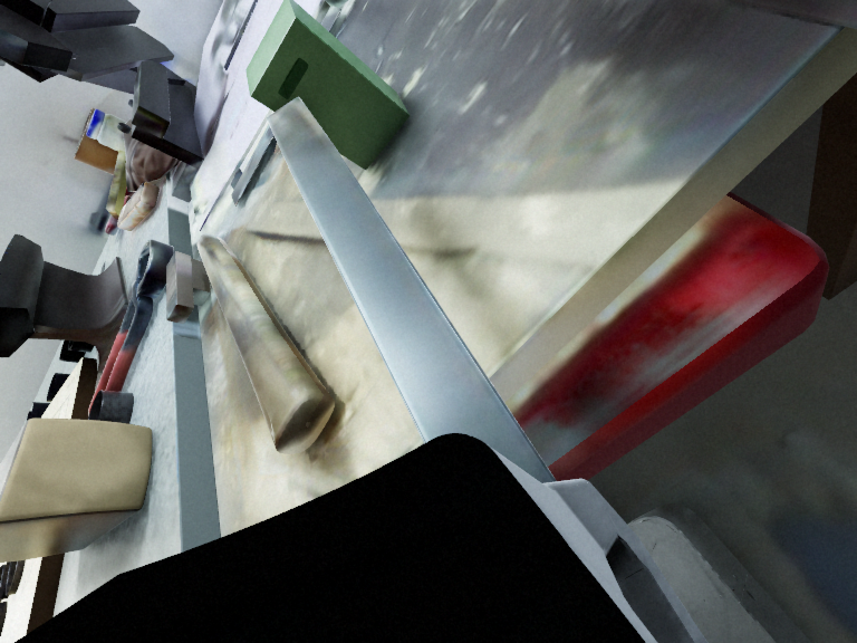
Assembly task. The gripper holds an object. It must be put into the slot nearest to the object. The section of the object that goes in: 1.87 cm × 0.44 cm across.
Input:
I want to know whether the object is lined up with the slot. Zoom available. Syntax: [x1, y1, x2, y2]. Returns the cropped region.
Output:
[190, 20, 400, 230]
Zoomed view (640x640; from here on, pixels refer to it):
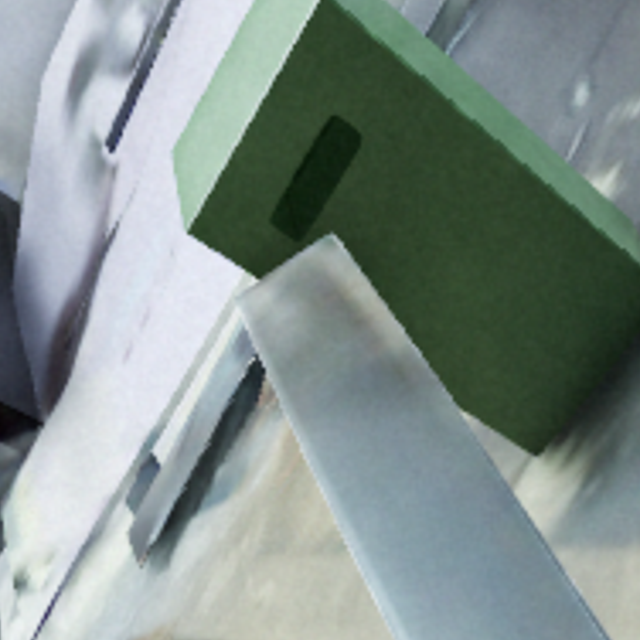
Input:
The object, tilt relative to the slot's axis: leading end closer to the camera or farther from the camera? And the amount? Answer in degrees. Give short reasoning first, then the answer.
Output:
If it were straight, the object would be seen about 26° from end-on
It's seen about 24° from end-on
Its tail end leans 26 - 24 = 2° closer to the camera, so its leading end points farther from the camera
Answer: Farther, 2°
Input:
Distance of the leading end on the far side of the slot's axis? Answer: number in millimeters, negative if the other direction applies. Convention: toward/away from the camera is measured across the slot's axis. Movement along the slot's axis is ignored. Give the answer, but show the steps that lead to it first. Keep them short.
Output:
Leading end at (291, 277), slot at (315, 180)
Gap along the axis ≈ 24.5 mm
Pushed straight in, it lands at (272, 201)
Its miss has a component of 14.7 px farther from the camera
Scale that way ≈ 6.98 px/mm
Offset = 14.7 / 6.98 = 2.1 mm
Answer: 2.1
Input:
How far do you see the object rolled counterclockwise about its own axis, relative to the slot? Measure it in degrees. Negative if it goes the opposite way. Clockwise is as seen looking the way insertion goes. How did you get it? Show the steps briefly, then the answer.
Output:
Across its leading end, its midline runs from (240, 311) to (341, 244)
Matched to the slot, that would run from (261, 330) to (321, 223)
So it's rolled about 25° clockwise
Answer: -25
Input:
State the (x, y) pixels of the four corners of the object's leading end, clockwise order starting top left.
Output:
(231, 298), (333, 230), (350, 257), (250, 324)
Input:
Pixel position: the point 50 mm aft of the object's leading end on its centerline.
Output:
(387, 446)
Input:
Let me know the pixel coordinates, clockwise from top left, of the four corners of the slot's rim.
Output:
(332, 110), (367, 137), (299, 245), (265, 221)
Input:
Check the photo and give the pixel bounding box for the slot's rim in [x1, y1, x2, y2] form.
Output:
[265, 110, 367, 245]
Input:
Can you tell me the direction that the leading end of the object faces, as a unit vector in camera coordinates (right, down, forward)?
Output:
[-0.44, -0.71, 0.54]
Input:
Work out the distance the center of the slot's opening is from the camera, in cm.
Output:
23.2 cm
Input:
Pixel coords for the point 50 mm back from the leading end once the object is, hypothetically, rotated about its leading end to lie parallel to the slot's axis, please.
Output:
(340, 475)
